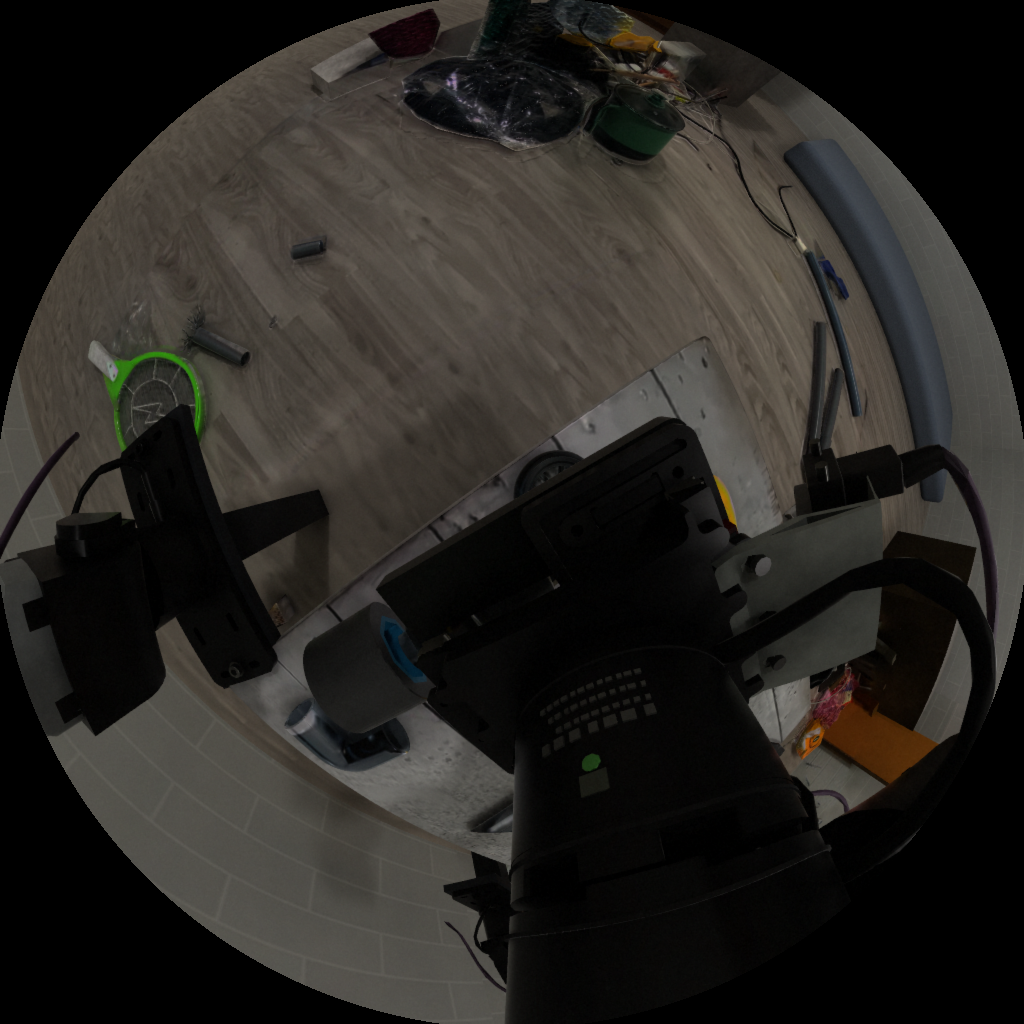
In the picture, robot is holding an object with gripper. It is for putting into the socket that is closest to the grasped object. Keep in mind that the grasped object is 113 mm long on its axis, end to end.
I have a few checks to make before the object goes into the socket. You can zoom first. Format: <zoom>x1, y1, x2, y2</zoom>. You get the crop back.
<zoom>350, 590, 460, 700</zoom>
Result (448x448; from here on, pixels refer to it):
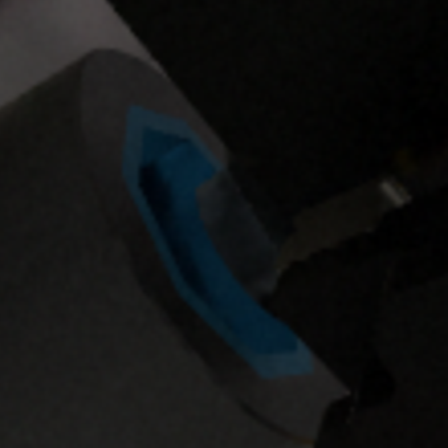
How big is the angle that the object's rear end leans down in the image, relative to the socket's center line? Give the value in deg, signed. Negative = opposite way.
-5
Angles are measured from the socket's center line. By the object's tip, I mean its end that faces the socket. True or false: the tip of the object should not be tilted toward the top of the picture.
False
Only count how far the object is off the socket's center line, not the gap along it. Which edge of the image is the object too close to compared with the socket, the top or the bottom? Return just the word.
bottom
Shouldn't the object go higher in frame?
Yes
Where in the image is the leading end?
(251, 255)
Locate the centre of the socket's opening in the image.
(220, 241)
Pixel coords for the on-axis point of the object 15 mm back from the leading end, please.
(347, 187)
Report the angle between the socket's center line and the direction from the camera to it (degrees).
71°
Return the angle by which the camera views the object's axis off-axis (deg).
73°
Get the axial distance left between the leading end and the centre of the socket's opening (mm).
2.4 mm
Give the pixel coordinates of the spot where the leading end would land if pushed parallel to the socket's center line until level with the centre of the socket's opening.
(235, 264)
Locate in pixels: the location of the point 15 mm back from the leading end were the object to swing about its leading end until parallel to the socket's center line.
(351, 196)
